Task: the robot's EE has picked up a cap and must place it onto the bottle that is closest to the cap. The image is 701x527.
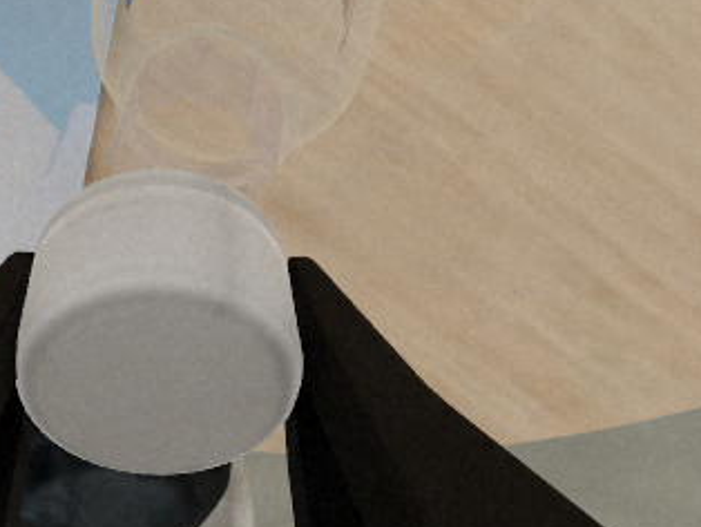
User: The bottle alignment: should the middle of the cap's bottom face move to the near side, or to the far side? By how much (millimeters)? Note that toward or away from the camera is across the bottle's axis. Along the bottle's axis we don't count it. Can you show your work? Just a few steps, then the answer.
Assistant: Leading end at [160, 258], bottle at [189, 163]
Gap along the axis ≈ 24.9 mm
Pushed straight on, it lands at [189, 153]
Its miss has a component of 10.5 px to the near side
Scale that way ≈ 5.2 px/mm
Offset = 10.5 / 5.2 = 2.0 mm
Answer: far side, 2.0 mm
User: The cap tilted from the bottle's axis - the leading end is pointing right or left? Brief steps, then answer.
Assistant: Leading end at [160, 258]
20 mm back along its center line: [157, 380]
If it were straight, that would be at [126, 377]
The difference has a component of 30.2 px right
At about 8.97 px/mm, that's 30.2 / 8.97 = 3.4 mm
Its rear end leans asin(3.4 / 20) = 10° that way, so its leading end points left
Answer: left
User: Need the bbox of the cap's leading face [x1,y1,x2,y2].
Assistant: [41, 161, 279, 343]
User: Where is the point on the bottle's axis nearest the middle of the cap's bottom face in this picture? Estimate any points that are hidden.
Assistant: [159, 270]
